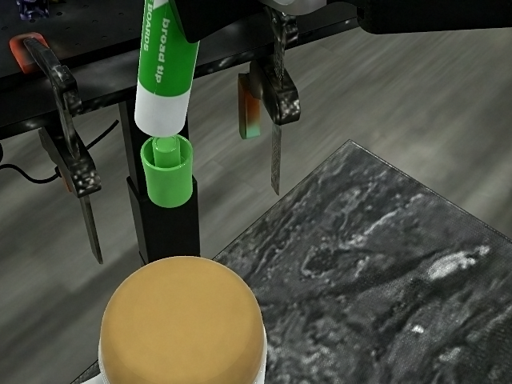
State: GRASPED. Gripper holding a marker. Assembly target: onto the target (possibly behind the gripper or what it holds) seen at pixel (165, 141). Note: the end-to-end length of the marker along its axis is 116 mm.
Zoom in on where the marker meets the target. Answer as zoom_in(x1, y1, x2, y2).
zoom_in(70, 50, 210, 190)
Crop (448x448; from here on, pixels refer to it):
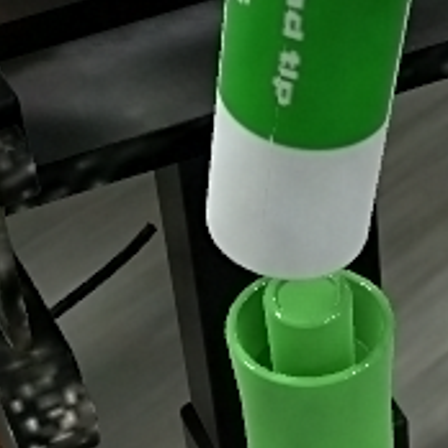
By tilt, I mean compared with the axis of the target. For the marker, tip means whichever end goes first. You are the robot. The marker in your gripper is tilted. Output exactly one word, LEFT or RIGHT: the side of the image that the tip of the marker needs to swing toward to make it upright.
RIGHT
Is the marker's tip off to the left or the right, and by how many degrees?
The left, 9°
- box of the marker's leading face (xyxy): [205, 169, 367, 283]
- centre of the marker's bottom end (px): (286, 225)
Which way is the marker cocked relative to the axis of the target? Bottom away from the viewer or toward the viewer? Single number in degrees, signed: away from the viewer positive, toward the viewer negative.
2
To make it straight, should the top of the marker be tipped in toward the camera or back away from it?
It should be tipped 2 degrees back away from the camera.
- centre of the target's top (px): (307, 293)
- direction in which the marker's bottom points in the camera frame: [-0.20, 0.63, 0.75]
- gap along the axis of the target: 12 mm
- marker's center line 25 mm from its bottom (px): (312, 45)
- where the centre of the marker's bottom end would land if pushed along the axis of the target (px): (293, 302)
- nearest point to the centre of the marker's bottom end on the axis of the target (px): (301, 216)
